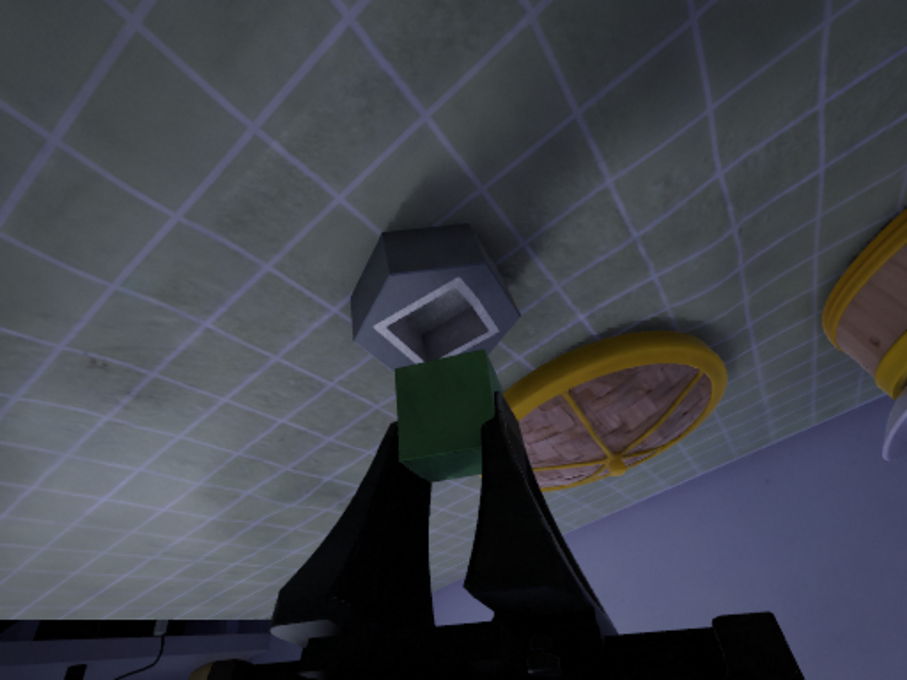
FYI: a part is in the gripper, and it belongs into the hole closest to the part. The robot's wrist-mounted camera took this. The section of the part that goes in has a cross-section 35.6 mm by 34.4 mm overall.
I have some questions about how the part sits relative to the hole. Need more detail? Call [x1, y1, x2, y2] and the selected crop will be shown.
[260, 190, 630, 560]
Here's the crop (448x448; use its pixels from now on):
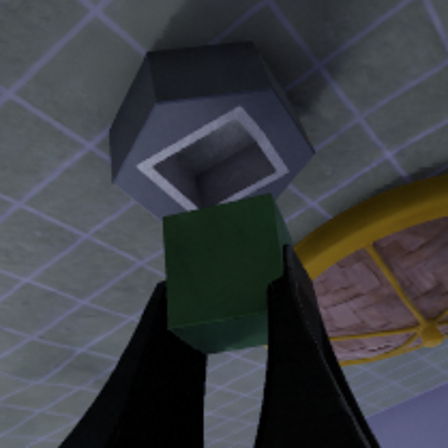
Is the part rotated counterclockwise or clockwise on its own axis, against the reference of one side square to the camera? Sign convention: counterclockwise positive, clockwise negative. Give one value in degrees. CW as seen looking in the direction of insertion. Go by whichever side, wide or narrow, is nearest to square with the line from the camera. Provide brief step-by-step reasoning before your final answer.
Across its leading end, its midline runs from (181, 237) to (283, 215)
Square to the camera, that would run from (178, 232) to (284, 221)
So it's rolled about 14° counterclockwise
Answer: 14
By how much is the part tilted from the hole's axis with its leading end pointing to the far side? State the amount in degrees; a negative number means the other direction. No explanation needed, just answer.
-9
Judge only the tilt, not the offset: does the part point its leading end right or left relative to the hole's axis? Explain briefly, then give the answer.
Leading end at (231, 226)
30 mm back along its center line: (240, 316)
If it were straight, that would be at (253, 307)
The difference has a component of 15.4 px left
At about 3.4 px/mm, that's 15.4 / 3.4 = 4.5 mm
Its rear end leans asin(4.5 / 30) = 9° that way, so its leading end points right
Answer: right
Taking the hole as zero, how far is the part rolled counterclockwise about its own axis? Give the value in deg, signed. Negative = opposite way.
-11
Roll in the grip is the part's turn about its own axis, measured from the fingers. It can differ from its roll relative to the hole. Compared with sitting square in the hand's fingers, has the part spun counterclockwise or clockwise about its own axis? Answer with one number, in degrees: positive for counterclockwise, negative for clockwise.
-9
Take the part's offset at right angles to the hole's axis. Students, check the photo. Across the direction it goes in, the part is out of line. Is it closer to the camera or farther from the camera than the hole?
Closer
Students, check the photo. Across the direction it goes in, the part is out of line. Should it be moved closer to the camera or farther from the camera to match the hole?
Farther
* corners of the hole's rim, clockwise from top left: (151, 166), (236, 116), (278, 170), (202, 212)
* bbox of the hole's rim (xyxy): [151, 116, 278, 212]
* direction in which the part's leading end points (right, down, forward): [-0.09, -0.84, 0.54]
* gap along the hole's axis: 35.8 mm
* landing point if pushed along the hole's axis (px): (211, 153)
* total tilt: 13 deg
